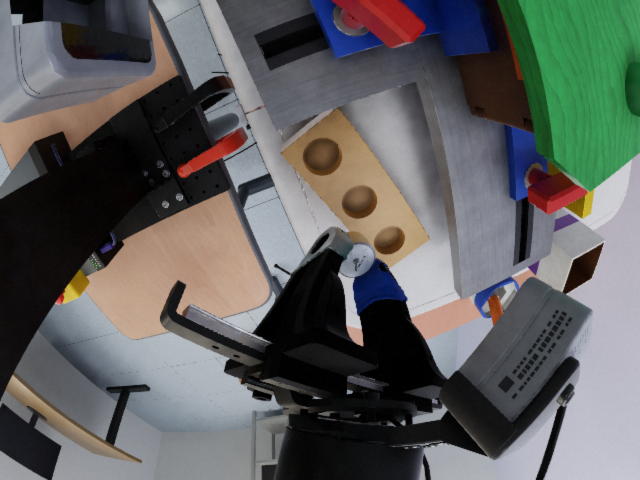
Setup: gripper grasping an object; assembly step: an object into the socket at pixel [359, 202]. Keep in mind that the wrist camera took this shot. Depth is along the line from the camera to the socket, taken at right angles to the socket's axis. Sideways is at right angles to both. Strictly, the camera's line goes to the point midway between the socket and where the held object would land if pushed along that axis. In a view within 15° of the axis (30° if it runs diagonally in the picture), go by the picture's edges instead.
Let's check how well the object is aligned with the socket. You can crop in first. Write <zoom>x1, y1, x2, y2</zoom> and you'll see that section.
<zoom>300, 140, 460, 300</zoom>
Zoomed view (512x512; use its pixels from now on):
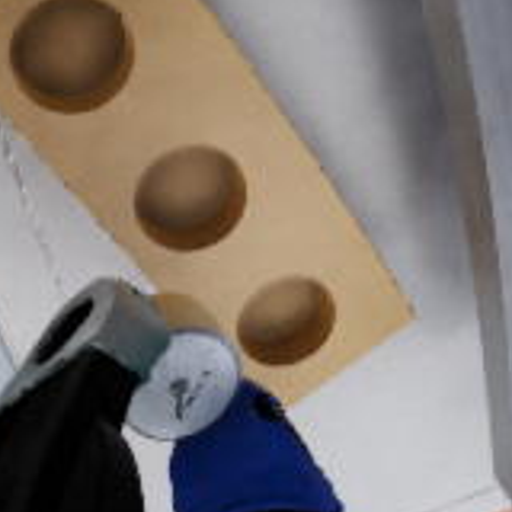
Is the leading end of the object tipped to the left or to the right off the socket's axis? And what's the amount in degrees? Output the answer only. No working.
left, 6 degrees
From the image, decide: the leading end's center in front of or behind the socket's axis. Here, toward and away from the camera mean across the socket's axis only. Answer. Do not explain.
behind
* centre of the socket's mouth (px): [191, 199]
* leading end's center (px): [158, 347]
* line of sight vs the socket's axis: 26 degrees
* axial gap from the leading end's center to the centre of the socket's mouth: 33.1 mm
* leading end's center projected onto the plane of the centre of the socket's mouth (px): [130, 269]
